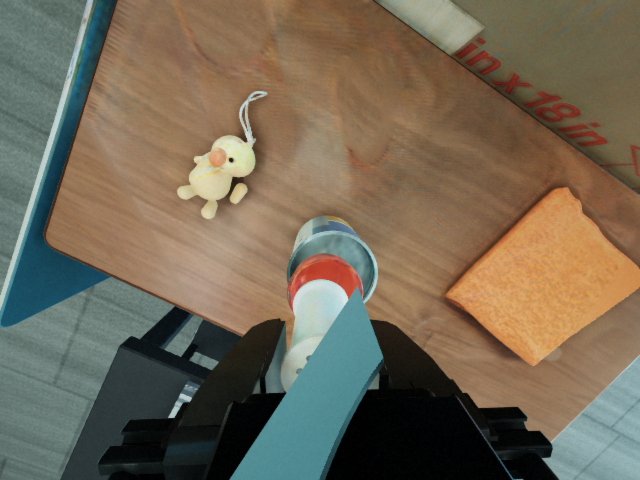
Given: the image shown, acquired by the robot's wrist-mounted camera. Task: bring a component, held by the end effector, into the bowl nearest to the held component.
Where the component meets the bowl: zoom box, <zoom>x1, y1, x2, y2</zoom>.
<zoom>270, 210, 410, 350</zoom>
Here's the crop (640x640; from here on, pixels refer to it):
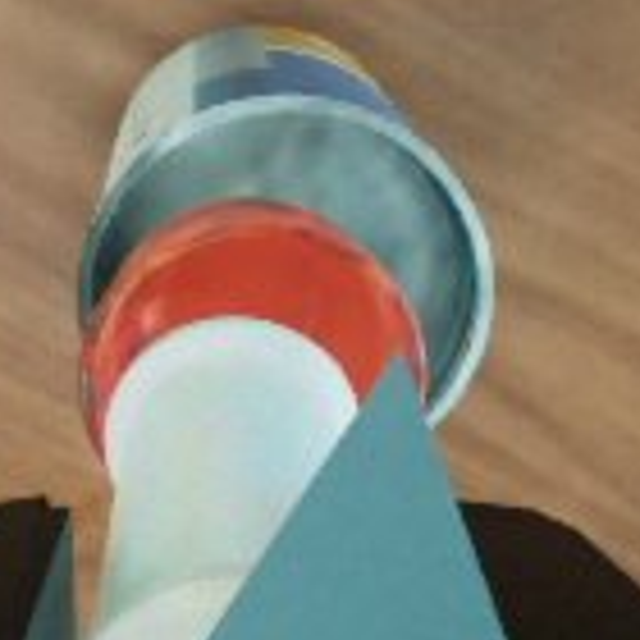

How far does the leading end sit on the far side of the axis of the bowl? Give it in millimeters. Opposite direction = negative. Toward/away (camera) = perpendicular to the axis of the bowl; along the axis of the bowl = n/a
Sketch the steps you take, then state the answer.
Leading end at [233, 436], bowl at [253, 387]
Gap along the axis ≈ 21.6 mm
Pushed straight in, it lands at [227, 355]
Its miss has a component of 33.7 px to the near side
Scale that way ≈ 6.89 px/mm
Offset = 33.7 / 6.89 = 4.9 mm
So: -4.9

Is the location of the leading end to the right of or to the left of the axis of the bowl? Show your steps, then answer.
Leading end at [233, 436], bowl at [253, 387]
Gap along the axis ≈ 21.6 mm
Pushed straight in, it lands at [227, 355]
Its miss has a component of 22.5 px left
Scale that way ≈ 7.49 px/mm
Offset = 22.5 / 7.49 = 3.0 mm
So: left

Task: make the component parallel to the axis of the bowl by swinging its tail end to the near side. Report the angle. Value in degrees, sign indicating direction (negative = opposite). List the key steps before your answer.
Leading end at [233, 436]
20 mm back along its center line: [236, 534]
If it were straight, that would be at [240, 536]
The difference has a component of 2.6 px to the near side
At about 9.05 px/mm, that's 2.6 / 9.05 = 0.3 mm
Its tail end leans asin(0.3 / 20) = 1° that way, so its leading end points to the far side
So: -1

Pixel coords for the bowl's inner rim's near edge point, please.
[240, 236]

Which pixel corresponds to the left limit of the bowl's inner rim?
[94, 402]

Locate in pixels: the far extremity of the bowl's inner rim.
[265, 528]

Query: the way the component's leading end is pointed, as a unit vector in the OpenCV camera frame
[-0.01, -0.23, 0.97]

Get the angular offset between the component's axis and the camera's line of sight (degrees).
28°
